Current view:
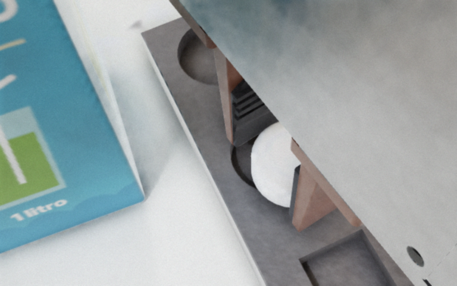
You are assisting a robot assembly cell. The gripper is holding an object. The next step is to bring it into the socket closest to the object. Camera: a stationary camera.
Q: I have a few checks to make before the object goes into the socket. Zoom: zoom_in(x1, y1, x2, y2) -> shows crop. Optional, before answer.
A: zoom_in(160, 46, 400, 286)
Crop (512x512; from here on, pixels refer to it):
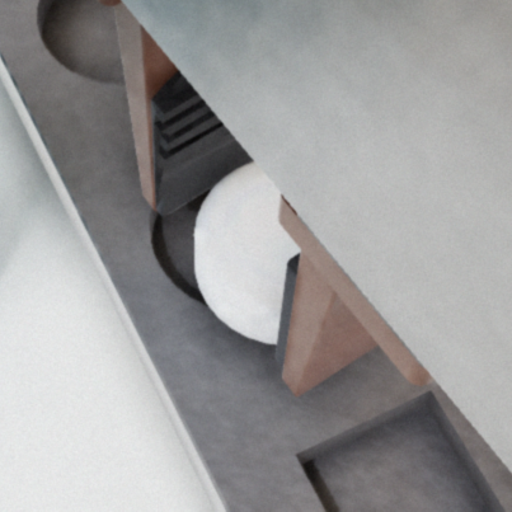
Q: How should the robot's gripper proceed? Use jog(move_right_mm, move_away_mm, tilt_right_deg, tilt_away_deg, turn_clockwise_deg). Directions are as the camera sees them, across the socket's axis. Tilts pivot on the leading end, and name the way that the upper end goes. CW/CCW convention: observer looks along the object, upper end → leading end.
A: jog(-6.8, 10.5, 0, 0, 0)
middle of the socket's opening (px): (248, 222)
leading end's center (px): (284, 263)
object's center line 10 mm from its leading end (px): (287, 237)
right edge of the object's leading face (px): (376, 268)
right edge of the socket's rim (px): (349, 227)
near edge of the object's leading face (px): (281, 347)
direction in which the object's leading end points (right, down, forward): [0.06, 0.48, 0.88]
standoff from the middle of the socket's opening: 5.0 mm
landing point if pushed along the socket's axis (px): (283, 276)
